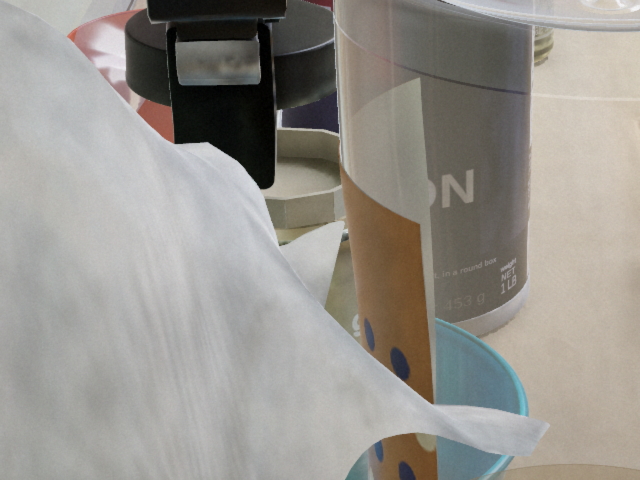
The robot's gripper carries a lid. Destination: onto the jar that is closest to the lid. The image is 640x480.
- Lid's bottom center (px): (235, 76)
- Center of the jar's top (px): (281, 161)
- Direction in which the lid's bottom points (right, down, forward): [-0.01, 0.91, 0.41]
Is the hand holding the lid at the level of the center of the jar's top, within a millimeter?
No
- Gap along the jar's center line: 23 mm
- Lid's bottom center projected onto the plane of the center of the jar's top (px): (241, 168)
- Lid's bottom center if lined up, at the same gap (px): (277, 70)
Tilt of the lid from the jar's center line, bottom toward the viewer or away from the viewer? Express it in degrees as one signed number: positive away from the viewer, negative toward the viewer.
-1
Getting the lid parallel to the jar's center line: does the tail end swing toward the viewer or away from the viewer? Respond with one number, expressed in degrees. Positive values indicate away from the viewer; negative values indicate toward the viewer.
-1
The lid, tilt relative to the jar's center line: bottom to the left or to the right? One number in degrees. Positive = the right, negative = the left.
-3
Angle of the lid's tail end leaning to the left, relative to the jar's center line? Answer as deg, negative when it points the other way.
-3
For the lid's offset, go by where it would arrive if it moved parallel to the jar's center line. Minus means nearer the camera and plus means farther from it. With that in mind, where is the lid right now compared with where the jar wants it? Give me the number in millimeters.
-3 mm
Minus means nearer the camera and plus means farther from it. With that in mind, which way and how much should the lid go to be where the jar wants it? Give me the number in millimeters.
+3 mm
